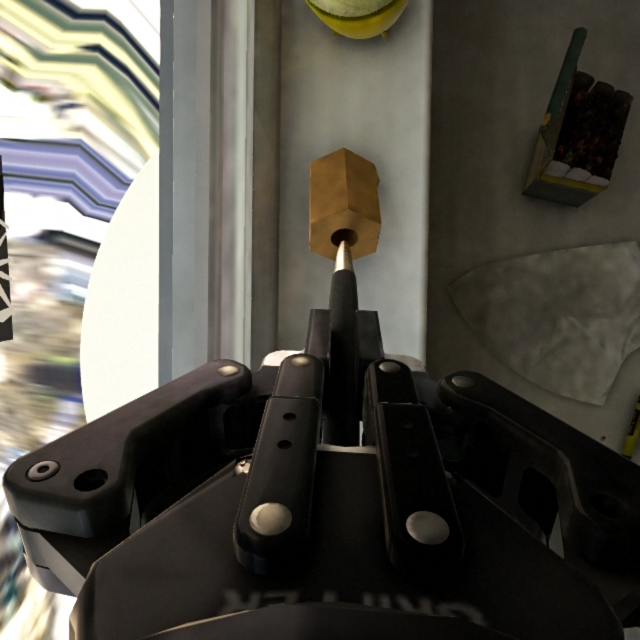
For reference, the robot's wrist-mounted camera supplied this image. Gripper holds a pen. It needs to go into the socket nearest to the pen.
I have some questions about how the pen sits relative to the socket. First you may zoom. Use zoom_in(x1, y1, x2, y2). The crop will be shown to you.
zoom_in(280, 160, 400, 280)
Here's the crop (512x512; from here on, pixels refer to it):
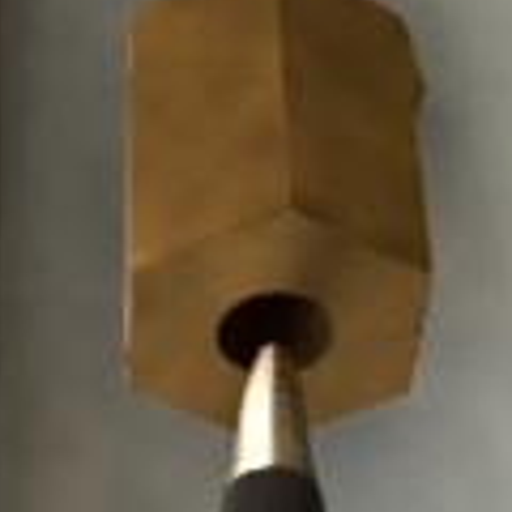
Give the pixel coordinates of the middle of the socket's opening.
(275, 334)
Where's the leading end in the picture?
(274, 356)
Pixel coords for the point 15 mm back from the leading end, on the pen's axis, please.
(272, 449)
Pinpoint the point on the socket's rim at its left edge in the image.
(216, 338)
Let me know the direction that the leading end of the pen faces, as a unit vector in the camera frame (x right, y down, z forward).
[0.04, -0.71, 0.70]
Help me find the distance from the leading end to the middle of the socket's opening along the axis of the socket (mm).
4.7
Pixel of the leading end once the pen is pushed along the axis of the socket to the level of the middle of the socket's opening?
(272, 322)
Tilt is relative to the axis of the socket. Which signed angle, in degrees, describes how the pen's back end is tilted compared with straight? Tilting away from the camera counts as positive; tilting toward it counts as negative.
-10°
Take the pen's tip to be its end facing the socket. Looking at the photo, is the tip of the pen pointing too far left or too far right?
It's pointing too far right.
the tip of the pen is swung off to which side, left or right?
right
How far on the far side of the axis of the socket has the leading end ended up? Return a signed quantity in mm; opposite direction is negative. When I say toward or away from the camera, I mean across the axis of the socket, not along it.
-1.8
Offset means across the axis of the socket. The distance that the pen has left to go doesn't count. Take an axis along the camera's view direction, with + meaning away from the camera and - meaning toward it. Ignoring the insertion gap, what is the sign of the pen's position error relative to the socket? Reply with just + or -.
-
